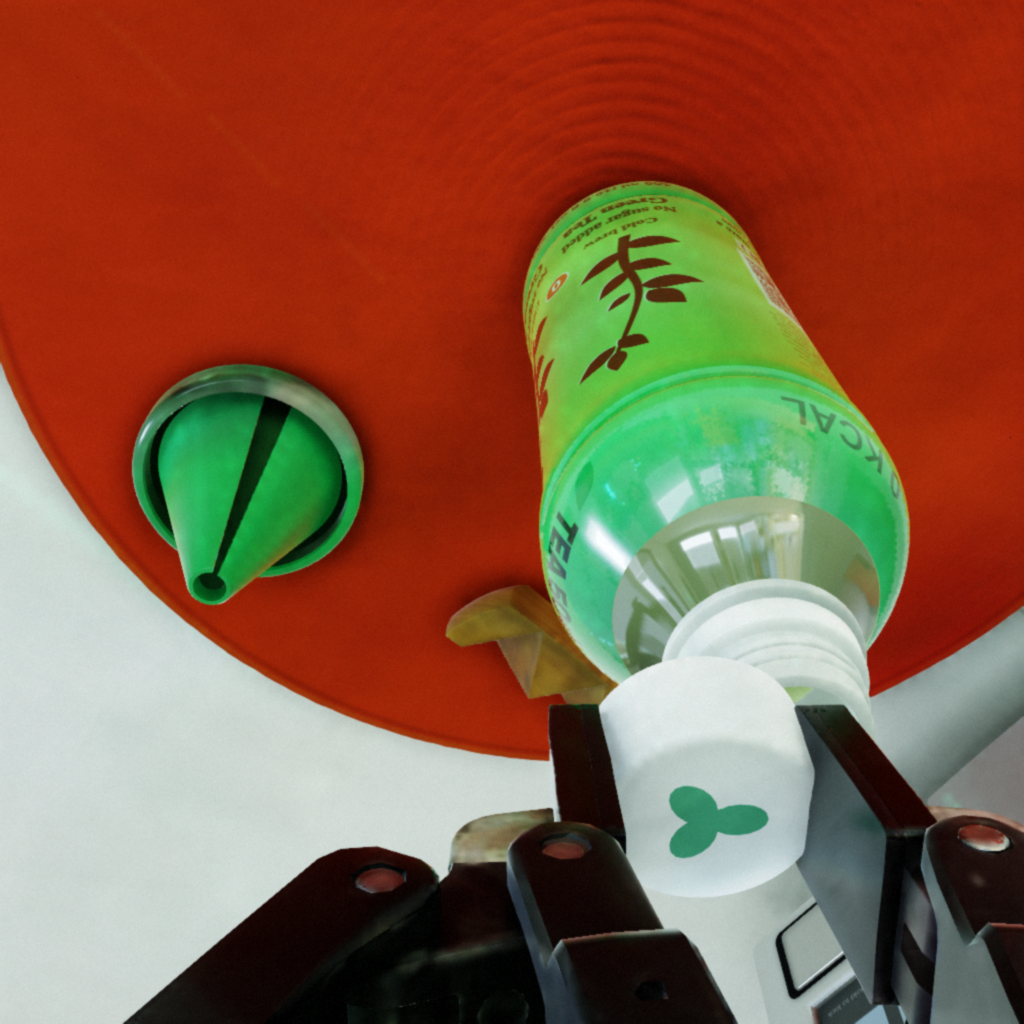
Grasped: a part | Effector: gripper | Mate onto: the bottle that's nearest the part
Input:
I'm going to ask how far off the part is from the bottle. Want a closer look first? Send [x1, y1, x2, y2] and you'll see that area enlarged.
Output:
[300, 454, 870, 1024]
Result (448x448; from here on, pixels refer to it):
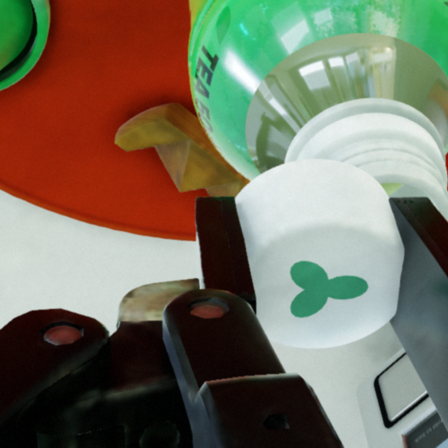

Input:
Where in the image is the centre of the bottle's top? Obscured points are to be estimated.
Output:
(384, 228)

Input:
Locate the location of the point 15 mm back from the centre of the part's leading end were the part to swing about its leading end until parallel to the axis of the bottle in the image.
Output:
(321, 282)

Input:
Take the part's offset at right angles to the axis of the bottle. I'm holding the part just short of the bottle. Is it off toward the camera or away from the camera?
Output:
It's off toward the camera.

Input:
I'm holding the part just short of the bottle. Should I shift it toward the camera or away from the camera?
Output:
I should shift it away from the camera.

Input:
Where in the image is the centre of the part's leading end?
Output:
(308, 223)

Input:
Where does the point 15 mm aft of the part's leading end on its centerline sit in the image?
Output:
(321, 283)

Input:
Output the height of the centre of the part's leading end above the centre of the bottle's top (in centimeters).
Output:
0.36 cm

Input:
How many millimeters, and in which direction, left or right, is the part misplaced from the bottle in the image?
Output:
13.2 mm, left

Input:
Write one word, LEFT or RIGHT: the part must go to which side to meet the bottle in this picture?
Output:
RIGHT

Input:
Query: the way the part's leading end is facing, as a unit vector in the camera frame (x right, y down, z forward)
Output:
[-0.02, -0.51, 0.86]

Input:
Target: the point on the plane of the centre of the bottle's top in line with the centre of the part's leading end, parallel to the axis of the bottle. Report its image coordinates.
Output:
(305, 210)
